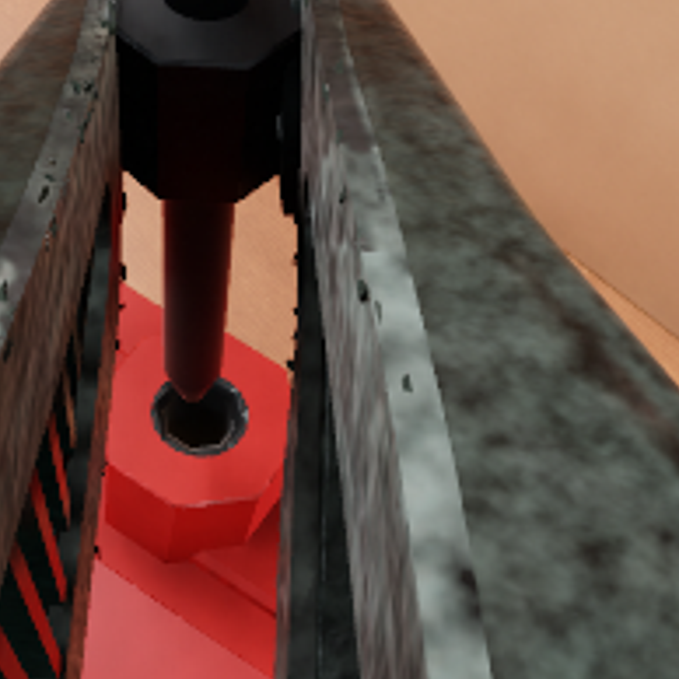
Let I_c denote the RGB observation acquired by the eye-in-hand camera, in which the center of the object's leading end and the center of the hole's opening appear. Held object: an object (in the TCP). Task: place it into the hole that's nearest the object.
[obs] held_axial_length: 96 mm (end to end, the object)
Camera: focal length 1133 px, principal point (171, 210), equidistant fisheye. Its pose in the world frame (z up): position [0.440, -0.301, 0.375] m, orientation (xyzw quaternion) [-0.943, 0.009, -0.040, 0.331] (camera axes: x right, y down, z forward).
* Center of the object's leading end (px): (191, 392)
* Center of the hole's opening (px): (199, 413)
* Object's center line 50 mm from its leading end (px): (205, 35)
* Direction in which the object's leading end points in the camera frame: [0.00, 0.62, 0.78]
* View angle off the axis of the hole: 29 degrees
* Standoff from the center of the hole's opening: 8.0 mm
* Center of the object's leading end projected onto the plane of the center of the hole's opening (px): (185, 427)
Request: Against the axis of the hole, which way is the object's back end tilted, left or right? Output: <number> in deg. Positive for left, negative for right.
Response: 4
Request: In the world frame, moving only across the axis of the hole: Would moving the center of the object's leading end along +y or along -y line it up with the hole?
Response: +y
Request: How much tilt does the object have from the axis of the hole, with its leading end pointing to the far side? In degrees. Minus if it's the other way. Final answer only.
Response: 1
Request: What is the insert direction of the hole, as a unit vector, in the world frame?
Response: [0.00, 0.00, -1.00]
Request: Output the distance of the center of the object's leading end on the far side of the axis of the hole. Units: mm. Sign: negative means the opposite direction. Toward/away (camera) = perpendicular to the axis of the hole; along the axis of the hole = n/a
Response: -2.1
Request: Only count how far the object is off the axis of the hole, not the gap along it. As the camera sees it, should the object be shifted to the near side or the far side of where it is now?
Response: the far side
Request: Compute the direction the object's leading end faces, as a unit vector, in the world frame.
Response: [0.07, 0.00, -1.00]
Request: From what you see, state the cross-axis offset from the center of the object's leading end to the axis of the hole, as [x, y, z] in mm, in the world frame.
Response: [1.7, 1.8, 0.0]
